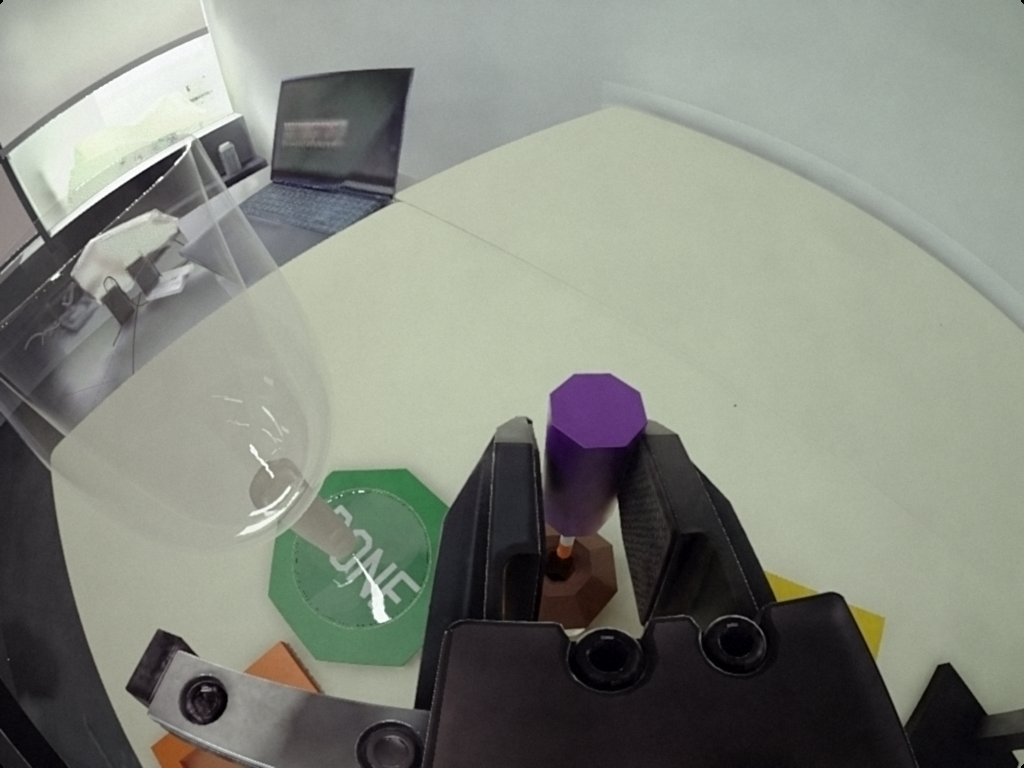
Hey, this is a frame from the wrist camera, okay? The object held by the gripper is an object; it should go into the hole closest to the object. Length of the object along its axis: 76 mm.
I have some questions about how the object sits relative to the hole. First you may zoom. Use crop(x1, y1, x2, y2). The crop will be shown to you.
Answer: crop(520, 500, 620, 600)
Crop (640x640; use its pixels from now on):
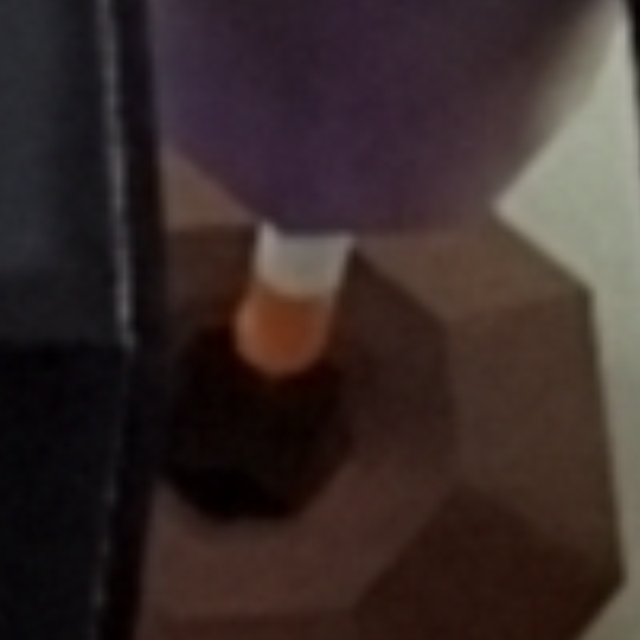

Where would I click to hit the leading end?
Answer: (278, 344)

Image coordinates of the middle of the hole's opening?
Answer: (250, 415)

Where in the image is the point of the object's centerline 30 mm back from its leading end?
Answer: (341, 98)

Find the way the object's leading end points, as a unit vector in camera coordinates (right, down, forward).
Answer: [0.01, 0.68, 0.74]

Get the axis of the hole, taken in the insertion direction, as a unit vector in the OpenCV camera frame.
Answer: [0.03, 0.60, 0.80]

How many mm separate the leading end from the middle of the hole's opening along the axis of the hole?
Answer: Hard to tell when looking along the axis: probably 0 to 13 mm. A look from the side would settle it.

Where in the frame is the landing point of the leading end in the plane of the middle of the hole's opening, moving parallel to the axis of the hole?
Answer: (267, 378)

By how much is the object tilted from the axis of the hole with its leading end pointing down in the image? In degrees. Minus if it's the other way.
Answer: 5

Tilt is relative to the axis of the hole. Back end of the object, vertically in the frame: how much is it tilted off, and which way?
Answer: 5°, up

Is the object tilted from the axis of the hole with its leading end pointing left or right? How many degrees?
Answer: left, 1 degree

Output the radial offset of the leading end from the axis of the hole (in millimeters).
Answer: 2.3 mm
